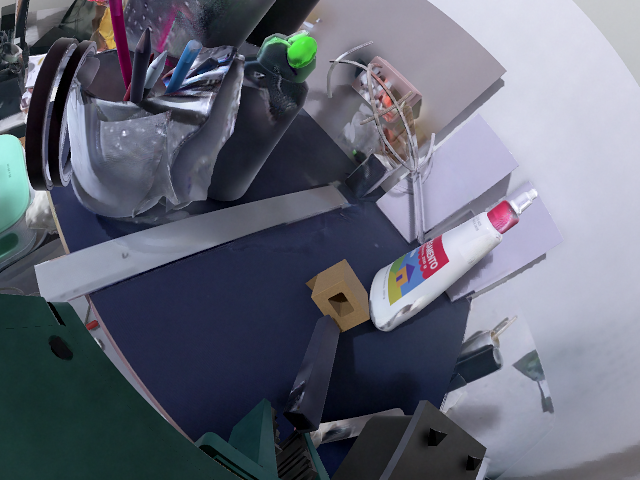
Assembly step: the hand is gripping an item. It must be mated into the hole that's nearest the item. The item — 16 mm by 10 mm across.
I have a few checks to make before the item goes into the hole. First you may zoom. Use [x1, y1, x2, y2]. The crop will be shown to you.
[280, 280, 400, 400]
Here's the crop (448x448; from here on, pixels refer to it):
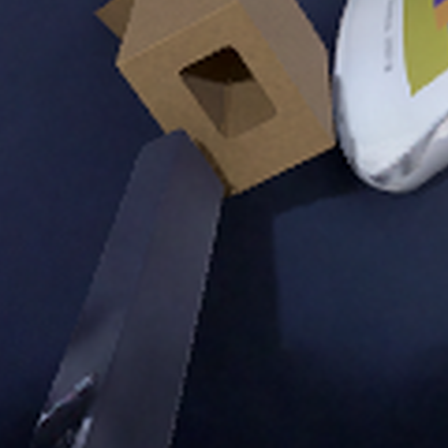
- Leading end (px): x=183, y=166
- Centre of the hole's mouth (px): x=228, y=93
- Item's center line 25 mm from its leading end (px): x=163, y=238
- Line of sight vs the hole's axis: 30°
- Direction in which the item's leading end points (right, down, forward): [0.17, -0.22, 0.96]
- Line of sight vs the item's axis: 31°
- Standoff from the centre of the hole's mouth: 10 mm
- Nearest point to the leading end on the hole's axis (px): x=226, y=119
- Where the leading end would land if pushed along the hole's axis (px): x=187, y=140
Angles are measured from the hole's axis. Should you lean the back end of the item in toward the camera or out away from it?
away
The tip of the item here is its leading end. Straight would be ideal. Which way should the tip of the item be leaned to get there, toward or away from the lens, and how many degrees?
Toward the lens, 3°
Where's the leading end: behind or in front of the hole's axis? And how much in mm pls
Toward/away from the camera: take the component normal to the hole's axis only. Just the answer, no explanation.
12 mm behind
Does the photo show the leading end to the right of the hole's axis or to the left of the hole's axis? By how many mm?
7 mm left
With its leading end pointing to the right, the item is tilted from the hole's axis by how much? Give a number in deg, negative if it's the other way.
3
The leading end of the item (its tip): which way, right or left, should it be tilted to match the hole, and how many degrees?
Left, 3°
